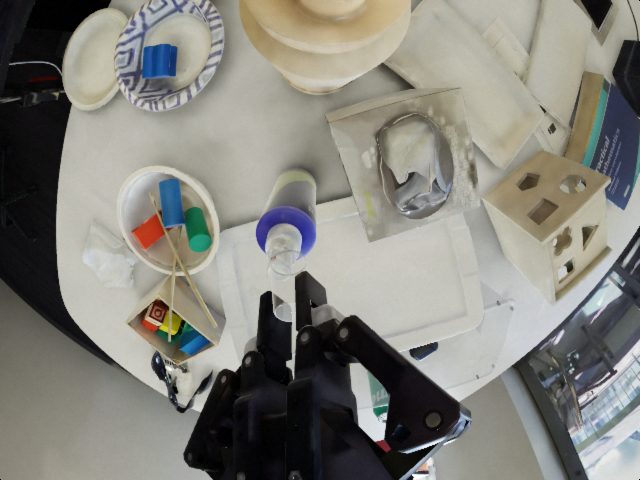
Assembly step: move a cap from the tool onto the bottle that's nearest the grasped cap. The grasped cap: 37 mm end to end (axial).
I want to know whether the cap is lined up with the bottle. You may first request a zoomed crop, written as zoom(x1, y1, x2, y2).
zoom(220, 180, 370, 330)
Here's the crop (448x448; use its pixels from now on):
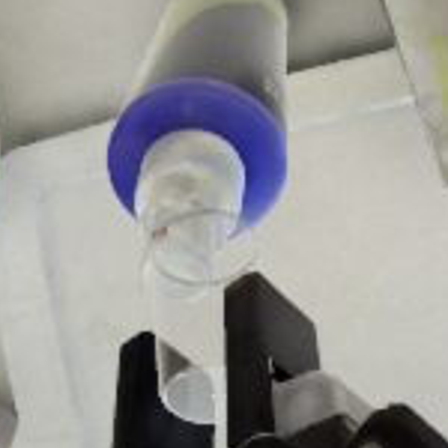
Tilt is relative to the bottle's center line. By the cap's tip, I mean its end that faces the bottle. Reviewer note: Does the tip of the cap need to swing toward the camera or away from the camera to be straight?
The tip needs to swing 12° away from the camera.
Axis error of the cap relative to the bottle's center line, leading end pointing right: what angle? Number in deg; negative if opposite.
-10
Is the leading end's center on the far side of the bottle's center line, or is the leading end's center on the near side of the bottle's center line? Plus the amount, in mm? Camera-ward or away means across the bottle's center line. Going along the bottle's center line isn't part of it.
Near side, 11.9 mm
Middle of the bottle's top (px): (175, 277)
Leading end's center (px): (204, 248)
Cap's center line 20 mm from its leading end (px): (211, 323)
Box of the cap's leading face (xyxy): [150, 209, 259, 285]
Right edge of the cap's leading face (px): (258, 251)
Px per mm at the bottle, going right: 4.5
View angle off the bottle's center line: 36 deg
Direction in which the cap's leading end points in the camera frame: [-0.14, -0.66, 0.74]
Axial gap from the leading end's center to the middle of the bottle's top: 4.5 mm
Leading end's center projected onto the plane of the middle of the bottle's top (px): (206, 237)
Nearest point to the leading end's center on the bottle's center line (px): (172, 289)
